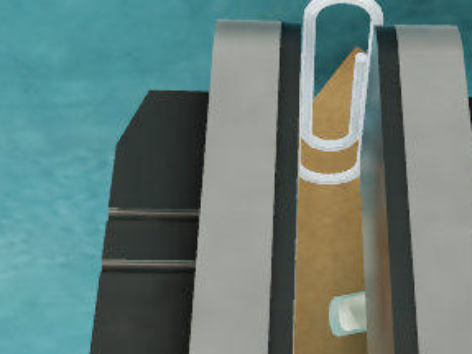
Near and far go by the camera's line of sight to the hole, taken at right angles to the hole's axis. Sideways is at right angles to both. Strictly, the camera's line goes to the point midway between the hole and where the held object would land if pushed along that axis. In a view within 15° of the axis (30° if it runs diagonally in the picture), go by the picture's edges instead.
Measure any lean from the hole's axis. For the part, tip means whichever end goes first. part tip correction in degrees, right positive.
15.2
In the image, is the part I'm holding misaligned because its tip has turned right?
No
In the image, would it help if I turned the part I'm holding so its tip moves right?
Yes
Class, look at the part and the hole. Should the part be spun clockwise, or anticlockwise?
anticlockwise
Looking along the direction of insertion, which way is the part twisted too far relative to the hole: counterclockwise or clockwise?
clockwise
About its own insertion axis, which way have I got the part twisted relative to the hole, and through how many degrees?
Clockwise, through 4.8 degrees.
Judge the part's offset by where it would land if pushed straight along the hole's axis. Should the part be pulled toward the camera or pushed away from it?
pulled
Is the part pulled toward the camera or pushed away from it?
pushed
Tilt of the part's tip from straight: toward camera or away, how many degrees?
Away, 9.5°
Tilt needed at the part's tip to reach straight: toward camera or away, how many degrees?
Toward, 9.5°
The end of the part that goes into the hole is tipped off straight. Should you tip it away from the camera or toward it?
toward
